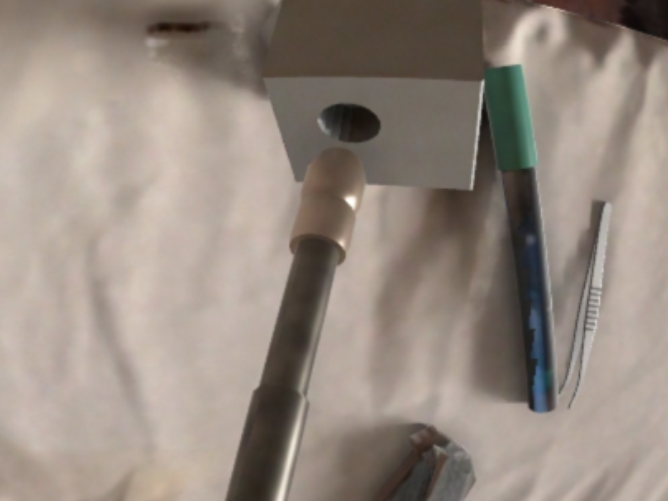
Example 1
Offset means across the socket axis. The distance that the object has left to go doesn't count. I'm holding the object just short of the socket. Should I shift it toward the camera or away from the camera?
I should shift it toward the camera.
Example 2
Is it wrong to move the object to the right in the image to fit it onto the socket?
No
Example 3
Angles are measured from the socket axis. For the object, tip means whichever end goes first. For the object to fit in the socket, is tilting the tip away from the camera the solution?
No
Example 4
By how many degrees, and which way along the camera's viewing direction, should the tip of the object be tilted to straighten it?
7° toward the camera
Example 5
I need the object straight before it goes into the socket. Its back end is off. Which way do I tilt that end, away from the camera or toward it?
Away from the camera.
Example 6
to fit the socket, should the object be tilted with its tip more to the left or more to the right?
left
